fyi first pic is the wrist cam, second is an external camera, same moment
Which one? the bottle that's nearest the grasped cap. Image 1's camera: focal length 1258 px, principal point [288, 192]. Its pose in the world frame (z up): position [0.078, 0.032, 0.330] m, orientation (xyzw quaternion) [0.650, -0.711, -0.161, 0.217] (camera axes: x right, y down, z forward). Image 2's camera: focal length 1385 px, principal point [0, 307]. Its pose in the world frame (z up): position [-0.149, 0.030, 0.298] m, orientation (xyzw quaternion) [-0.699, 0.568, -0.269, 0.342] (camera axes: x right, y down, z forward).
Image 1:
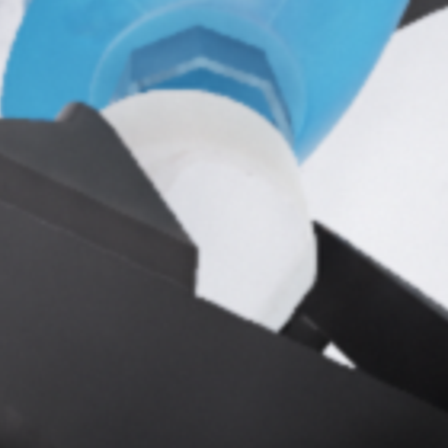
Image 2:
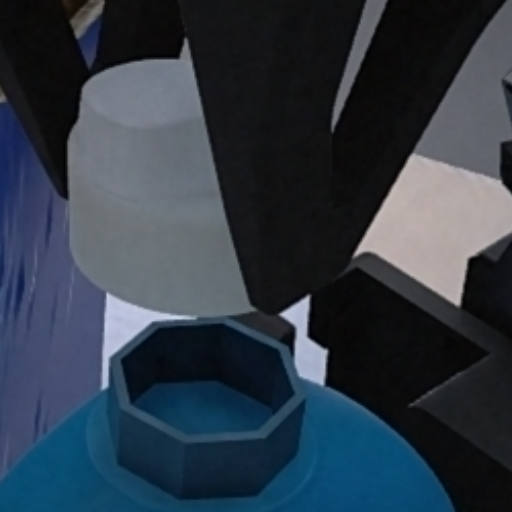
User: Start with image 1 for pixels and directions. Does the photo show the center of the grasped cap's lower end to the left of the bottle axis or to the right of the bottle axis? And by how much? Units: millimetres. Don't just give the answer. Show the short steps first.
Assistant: Leading end at [177, 202], bottle at [201, 144]
Gap along the axis ≈ 19.9 mm
Pushed straight on, it lands at [173, 128]
Its miss has a component of 26.0 px left
Scale that way ≈ 7.21 px/mm
Offset = 26.0 / 7.21 = 3.6 mm
So: Left, 3.6 mm
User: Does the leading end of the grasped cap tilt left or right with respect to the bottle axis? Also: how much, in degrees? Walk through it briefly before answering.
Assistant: Leading end at [177, 202]
10 mm back along its center line: [178, 245]
If it were straight, that would be at [179, 246]
The difference has a component of 1.1 px left
At about 8.5 px/mm, that's 1.1 / 8.5 = 0.1 mm
Its back end leans asin(0.1 / 10) = 1° that way, so its leading end points right
So: Right, 1°
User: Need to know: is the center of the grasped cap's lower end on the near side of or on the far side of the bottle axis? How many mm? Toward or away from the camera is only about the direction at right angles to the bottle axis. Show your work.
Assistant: Image 1: leading end at [177, 202], bottle at [201, 144]
Image 2: leading end at [194, 240], bottle at [206, 376]
Let g be the gap along the axis, d the offset away from image 1's camera, and s the offset to the right in image 1
s ≈ -3.6 mm
In image 1 it looks 7.0 mm out along the axis: 0.48 g + 0.88 d + 0.02 s = 7.0
In image 2 it looks 17.0 mm out along the axis: 0.76 g - 0.65 d - 0.05 s = 17.0
Solving: g = 19.8 mm, d = -2.8 mm
So: Near side, 2.8 mm
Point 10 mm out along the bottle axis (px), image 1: [203, 180]
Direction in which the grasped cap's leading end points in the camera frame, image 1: [-0.09, -0.50, 0.86]
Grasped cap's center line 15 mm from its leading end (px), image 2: [201, 138]
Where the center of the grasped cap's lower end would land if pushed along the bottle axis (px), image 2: [183, 359]
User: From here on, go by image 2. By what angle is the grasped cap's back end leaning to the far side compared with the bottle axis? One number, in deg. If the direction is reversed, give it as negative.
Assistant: 0
